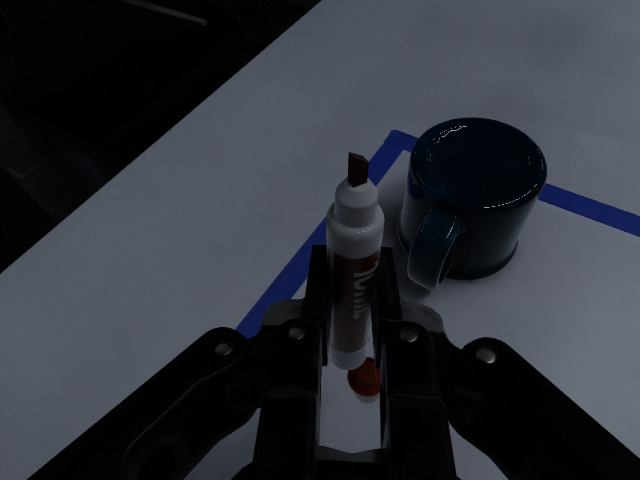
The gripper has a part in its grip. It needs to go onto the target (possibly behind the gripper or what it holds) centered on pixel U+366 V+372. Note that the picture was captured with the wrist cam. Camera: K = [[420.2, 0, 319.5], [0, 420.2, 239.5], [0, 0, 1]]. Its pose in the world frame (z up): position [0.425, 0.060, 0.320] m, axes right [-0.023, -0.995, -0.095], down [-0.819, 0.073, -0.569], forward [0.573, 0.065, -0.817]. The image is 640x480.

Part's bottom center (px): (347, 351)
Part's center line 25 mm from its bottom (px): (348, 324)
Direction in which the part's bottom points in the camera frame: [0.02, 0.65, 0.76]
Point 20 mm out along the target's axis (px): (366, 358)
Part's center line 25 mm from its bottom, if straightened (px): (344, 330)
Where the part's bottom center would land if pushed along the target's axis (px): (348, 359)
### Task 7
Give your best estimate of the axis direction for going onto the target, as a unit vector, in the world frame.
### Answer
[0.00, 0.00, -1.00]
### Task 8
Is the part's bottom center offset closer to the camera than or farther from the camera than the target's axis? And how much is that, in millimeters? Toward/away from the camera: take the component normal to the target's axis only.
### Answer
6.7 mm farther
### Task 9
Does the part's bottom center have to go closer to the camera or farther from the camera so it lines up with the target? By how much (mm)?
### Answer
6.7 mm closer
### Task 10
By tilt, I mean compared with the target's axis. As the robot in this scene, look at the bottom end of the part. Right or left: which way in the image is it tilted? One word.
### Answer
left
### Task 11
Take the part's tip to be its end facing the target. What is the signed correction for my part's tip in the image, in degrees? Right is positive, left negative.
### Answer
4°
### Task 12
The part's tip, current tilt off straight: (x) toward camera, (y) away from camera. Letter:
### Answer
x
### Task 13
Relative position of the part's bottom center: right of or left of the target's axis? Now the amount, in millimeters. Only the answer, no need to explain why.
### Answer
8.4 mm left
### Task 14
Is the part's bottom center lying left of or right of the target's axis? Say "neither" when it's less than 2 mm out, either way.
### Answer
Left
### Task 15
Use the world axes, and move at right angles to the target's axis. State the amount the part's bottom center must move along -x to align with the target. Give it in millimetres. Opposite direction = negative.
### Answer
6.7
